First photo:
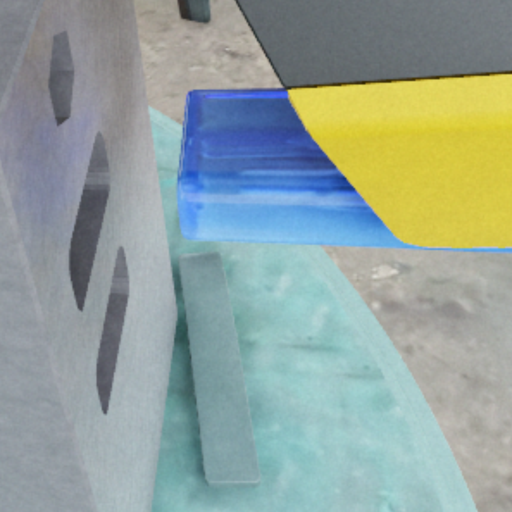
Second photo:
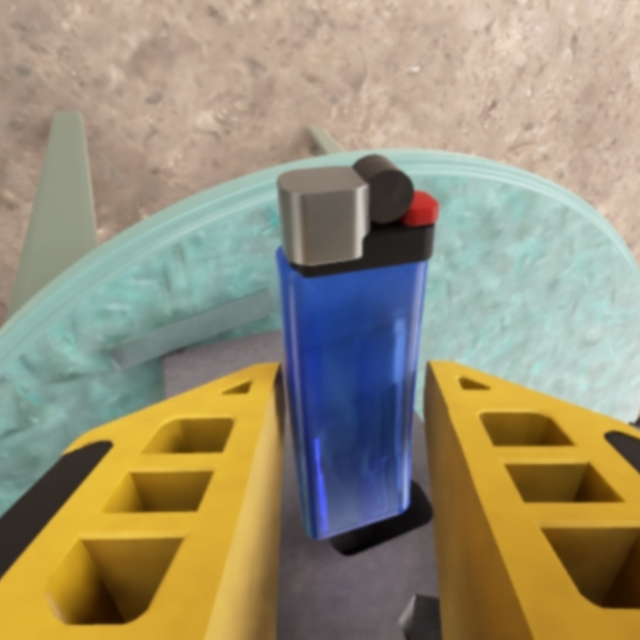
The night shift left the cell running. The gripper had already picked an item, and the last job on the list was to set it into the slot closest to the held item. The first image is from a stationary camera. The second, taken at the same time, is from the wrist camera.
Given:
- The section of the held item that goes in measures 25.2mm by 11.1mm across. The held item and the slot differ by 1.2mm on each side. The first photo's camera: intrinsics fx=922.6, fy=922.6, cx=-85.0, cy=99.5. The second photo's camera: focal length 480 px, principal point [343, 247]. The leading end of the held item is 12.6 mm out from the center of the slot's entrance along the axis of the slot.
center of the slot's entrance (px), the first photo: [90, 215]
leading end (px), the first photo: [183, 161]
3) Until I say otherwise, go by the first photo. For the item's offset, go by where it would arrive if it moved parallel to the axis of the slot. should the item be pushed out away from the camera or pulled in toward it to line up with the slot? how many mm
pulled in toward the camera, 3.2 mm
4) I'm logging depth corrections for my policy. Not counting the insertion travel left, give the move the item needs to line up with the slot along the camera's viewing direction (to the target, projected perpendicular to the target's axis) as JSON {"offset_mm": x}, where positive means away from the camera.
{"offset_mm": -3.2}
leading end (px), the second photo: [354, 506]
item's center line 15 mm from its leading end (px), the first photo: [295, 161]
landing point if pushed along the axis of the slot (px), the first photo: [96, 158]
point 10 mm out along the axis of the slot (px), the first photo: [160, 219]
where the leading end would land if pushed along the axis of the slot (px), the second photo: [353, 540]
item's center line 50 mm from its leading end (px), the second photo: [357, 331]
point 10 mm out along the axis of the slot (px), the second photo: [380, 489]
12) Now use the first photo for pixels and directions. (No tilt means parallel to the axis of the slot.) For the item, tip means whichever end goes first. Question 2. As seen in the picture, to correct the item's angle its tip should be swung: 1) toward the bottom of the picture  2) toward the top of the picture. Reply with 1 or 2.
2
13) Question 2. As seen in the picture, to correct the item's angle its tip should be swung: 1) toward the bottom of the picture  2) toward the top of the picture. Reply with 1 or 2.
2
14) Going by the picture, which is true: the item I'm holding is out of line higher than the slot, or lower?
higher
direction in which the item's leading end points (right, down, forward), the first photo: [-0.92, 0.03, 0.40]
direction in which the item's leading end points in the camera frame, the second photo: [0.00, 0.88, 0.47]
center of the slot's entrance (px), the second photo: [379, 515]
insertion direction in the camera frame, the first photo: [-0.92, 0.00, 0.40]
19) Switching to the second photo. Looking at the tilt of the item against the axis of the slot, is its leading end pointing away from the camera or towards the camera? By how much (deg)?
away, 2°
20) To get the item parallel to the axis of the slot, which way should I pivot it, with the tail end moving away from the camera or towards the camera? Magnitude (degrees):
away, 2°
